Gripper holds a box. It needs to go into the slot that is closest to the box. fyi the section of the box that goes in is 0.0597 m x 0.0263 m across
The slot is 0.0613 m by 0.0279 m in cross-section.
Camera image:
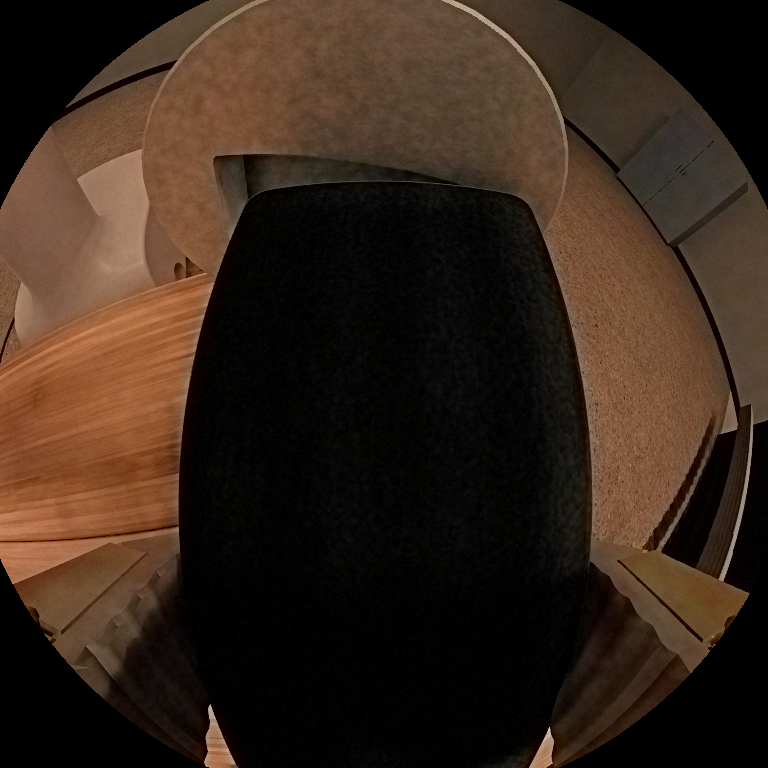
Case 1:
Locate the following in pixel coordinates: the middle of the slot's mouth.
x=347, y=210
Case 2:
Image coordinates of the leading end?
x=386, y=220
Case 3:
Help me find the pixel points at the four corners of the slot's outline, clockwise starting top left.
x=211, y=156, x=493, y=196, x=445, y=266, x=230, y=242
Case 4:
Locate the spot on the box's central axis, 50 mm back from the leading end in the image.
x=382, y=444
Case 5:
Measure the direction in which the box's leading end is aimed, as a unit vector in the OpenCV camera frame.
[0.02, -0.96, 0.28]
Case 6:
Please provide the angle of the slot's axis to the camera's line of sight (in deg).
39°
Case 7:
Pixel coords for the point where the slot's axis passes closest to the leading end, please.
x=347, y=213
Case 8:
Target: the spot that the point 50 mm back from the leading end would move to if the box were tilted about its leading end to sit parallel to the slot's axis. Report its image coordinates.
x=389, y=444
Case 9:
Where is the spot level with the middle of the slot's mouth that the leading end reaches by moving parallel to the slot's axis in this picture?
x=386, y=217
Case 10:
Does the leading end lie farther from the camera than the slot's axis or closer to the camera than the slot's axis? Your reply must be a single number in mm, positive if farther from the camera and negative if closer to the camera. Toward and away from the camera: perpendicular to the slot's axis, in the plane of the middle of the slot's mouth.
1.9
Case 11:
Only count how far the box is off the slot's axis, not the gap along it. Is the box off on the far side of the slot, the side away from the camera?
Yes
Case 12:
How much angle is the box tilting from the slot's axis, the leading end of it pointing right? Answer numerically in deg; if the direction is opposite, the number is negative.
1
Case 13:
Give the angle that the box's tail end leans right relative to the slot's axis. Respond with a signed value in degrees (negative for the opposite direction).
-1
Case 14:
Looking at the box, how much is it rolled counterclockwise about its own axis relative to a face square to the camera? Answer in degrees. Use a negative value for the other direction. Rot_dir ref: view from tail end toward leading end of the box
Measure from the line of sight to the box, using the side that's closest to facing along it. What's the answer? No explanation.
1
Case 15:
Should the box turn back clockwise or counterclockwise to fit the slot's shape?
clockwise
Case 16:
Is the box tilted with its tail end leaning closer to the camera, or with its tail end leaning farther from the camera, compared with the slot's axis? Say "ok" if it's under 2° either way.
ok
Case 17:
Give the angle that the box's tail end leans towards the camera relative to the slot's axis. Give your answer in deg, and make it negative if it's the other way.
-1
